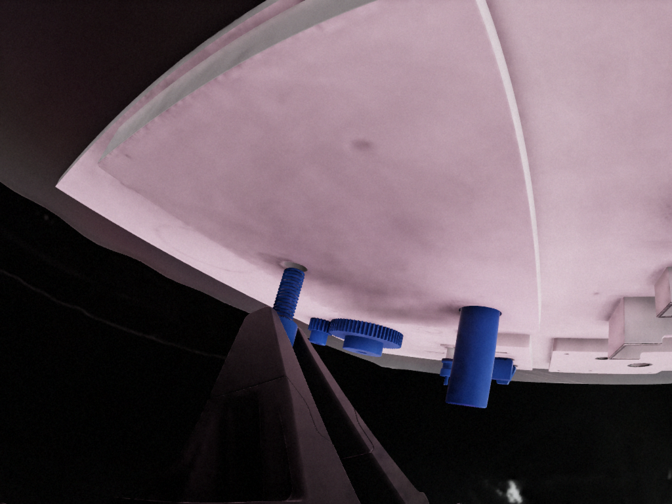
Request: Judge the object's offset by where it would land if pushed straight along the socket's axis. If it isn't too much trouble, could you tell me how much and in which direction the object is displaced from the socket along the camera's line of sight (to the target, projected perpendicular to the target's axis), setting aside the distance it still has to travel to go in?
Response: 2.6 mm away from the camera
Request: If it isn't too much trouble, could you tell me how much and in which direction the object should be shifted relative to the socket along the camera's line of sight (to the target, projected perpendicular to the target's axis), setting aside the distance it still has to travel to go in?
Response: 2.6 mm toward the camera
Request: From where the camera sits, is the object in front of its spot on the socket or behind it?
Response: behind
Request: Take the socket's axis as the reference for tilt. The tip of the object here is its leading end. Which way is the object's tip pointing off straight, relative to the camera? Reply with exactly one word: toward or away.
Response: away
